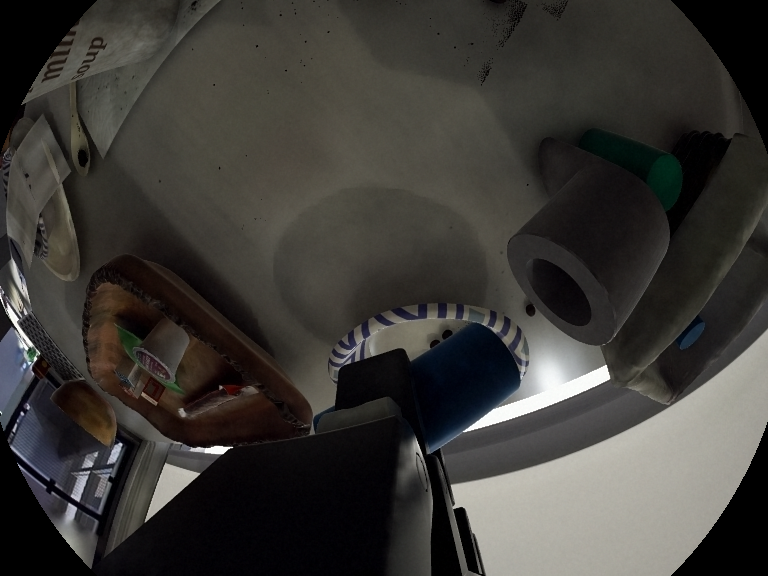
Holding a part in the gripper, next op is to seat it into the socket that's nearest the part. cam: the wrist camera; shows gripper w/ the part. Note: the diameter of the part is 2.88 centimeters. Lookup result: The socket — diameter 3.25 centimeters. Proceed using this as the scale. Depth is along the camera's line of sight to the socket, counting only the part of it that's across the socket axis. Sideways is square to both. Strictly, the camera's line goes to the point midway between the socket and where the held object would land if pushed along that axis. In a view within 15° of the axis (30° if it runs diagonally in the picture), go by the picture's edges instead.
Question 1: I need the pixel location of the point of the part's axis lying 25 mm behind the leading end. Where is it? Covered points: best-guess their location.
x=432, y=399
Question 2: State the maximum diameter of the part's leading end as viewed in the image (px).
82 px
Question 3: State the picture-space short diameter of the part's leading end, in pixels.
33 px
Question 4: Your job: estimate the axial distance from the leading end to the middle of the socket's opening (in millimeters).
34 mm
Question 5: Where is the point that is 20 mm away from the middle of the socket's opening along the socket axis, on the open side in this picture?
x=521, y=331
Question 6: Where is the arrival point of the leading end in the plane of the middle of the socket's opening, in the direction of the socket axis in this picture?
x=556, y=292
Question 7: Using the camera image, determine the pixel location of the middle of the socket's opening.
x=557, y=293
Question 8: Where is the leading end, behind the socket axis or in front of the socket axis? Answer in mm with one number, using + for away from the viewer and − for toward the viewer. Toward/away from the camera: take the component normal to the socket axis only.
0
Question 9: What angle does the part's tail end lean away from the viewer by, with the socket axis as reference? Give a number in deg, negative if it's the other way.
-15
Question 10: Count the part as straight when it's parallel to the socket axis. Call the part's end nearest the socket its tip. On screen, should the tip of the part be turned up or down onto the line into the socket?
up
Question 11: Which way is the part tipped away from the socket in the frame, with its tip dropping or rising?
dropping
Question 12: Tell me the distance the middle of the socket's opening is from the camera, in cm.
10.9 cm
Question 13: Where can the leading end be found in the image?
x=492, y=357
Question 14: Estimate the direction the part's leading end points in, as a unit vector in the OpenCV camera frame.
[0.86, -0.47, 0.20]
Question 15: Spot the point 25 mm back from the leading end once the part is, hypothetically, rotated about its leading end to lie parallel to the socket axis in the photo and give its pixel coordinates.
x=436, y=405
